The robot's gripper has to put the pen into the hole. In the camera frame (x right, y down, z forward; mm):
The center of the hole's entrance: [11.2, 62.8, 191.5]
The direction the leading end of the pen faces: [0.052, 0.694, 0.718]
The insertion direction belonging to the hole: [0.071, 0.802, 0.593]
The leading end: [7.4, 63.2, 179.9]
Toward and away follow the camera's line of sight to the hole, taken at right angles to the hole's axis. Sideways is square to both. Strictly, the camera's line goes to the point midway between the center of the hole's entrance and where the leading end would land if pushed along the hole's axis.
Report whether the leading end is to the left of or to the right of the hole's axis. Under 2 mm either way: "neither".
Left
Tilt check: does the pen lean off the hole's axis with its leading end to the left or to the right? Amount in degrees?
1 deg left
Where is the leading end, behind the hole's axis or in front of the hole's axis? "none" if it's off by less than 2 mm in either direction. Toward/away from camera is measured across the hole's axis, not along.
In front
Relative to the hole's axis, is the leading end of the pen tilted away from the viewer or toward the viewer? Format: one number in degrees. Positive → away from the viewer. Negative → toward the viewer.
9
